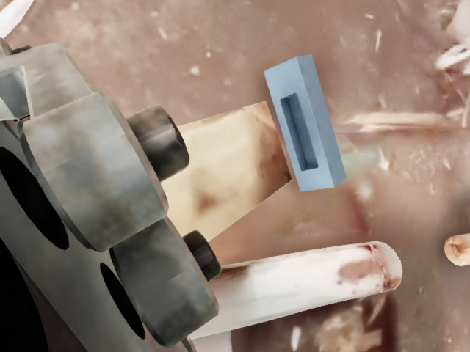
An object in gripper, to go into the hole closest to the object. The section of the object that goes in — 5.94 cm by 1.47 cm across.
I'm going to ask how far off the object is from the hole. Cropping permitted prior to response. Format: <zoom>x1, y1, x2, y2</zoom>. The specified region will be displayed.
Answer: <zoom>90, 70, 340, 320</zoom>
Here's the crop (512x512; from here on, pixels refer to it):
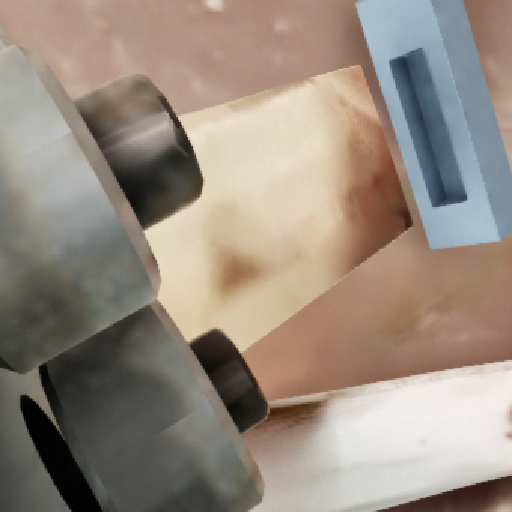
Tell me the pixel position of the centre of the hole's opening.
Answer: (428, 130)
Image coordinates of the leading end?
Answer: (372, 150)
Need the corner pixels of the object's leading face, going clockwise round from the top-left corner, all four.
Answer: (328, 76), (362, 63), (416, 225), (381, 233)
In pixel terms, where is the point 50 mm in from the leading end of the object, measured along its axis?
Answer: (296, 185)
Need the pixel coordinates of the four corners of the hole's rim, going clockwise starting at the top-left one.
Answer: (387, 59), (423, 46), (469, 201), (432, 208)
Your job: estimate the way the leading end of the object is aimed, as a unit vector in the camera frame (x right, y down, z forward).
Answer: [0.53, -0.28, 0.80]
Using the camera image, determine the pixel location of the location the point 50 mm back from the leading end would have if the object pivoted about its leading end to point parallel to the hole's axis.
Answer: (282, 191)
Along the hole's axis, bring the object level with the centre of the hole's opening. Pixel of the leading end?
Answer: (422, 128)
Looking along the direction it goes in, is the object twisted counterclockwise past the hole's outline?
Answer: Yes.
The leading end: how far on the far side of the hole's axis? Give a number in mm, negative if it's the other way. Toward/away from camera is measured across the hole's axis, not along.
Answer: 2
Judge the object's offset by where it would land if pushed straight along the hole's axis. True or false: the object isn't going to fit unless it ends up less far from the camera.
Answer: True
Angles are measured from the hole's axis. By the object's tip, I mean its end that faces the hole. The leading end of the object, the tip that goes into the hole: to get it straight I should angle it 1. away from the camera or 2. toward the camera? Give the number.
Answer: 2
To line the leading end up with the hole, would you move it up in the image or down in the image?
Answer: down
